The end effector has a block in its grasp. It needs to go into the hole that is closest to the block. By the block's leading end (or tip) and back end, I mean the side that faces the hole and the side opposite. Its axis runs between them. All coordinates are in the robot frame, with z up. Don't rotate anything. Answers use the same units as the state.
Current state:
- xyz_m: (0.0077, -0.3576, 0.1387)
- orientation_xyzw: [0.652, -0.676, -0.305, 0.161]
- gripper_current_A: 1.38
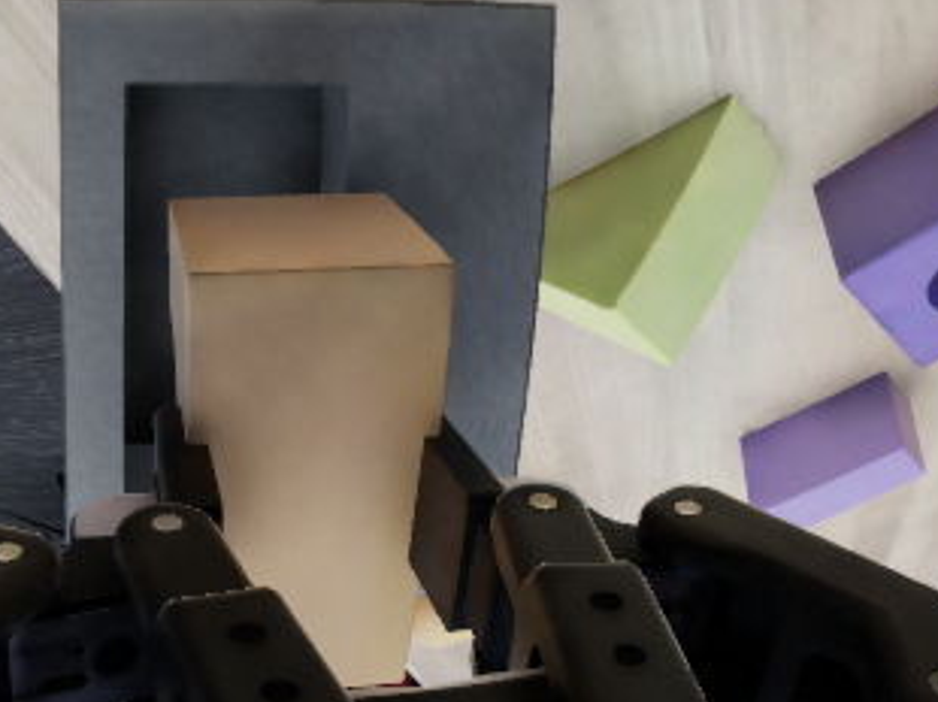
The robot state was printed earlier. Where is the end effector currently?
(0.0077, -0.3576, 0.1387)

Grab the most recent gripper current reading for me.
1.38 A

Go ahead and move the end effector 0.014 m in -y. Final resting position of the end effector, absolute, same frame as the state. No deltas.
(0.0077, -0.3716, 0.1387)
